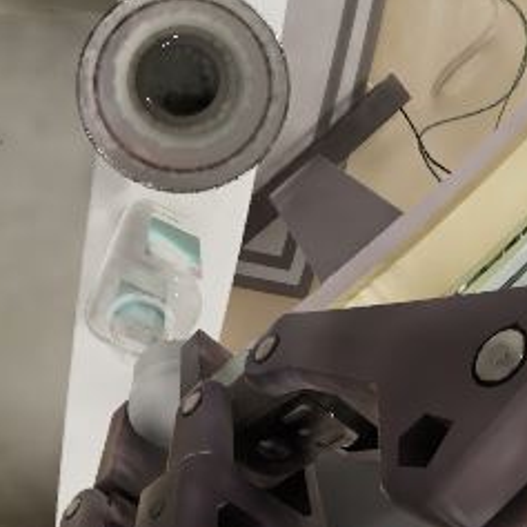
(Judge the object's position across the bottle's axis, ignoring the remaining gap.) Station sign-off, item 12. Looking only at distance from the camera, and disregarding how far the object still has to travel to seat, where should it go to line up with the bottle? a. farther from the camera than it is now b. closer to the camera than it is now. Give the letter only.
a
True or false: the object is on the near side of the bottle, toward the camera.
True
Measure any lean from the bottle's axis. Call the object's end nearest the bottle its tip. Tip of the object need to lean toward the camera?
Yes
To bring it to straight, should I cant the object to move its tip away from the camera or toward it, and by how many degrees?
Tip toward the camera, 4°
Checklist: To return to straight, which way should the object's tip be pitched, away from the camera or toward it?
The tip should be pitched 4° toward the camera.
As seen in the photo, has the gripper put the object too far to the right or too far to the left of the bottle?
It has put it too far to the right.
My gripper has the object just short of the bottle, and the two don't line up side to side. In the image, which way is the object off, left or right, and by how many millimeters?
Right, 12.2 mm
